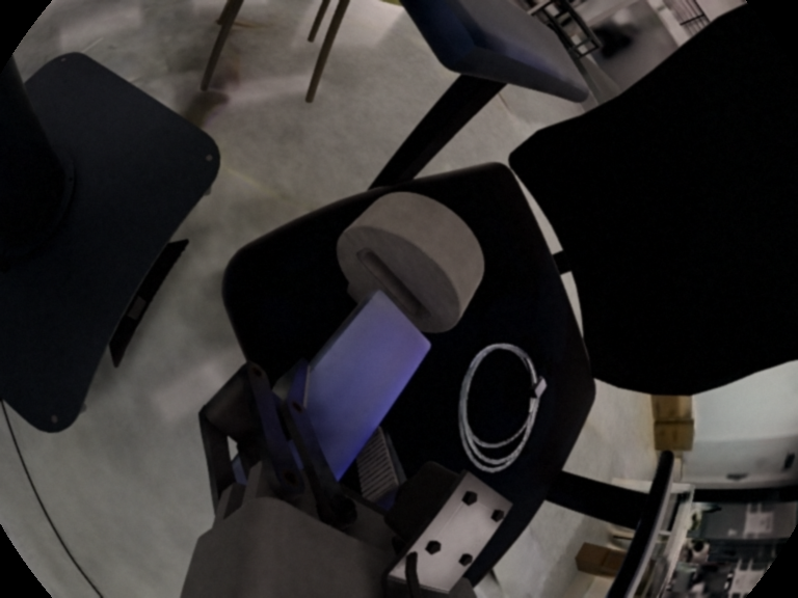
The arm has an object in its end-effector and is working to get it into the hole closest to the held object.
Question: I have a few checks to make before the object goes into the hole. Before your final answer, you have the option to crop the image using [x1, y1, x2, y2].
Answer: [240, 180, 540, 480]
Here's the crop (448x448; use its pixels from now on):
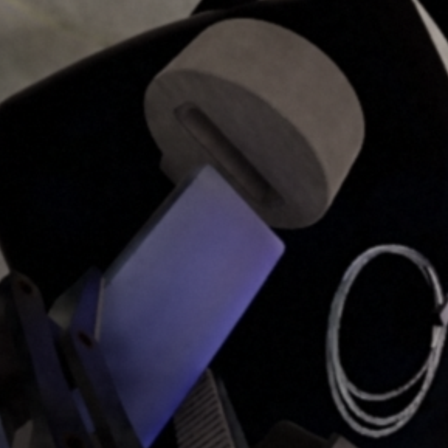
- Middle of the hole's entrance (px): (229, 158)
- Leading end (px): (242, 206)
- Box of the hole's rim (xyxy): [175, 104, 283, 204]
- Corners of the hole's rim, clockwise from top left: (175, 116), (195, 104), (283, 199), (259, 204)
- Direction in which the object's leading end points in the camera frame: [0.54, -0.69, 0.48]
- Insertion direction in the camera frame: [0.51, -0.71, 0.49]
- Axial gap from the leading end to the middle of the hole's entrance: 13 mm
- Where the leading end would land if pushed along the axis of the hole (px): (256, 185)
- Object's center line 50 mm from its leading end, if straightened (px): (181, 294)

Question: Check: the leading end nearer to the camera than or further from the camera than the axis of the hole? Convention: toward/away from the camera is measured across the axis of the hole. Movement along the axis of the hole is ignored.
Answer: Further

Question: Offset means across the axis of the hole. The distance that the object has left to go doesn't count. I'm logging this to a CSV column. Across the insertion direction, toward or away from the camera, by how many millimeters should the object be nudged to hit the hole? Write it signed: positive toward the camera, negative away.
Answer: 6

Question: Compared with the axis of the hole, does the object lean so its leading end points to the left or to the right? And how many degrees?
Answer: Right, 2°
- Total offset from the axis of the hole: 18 mm
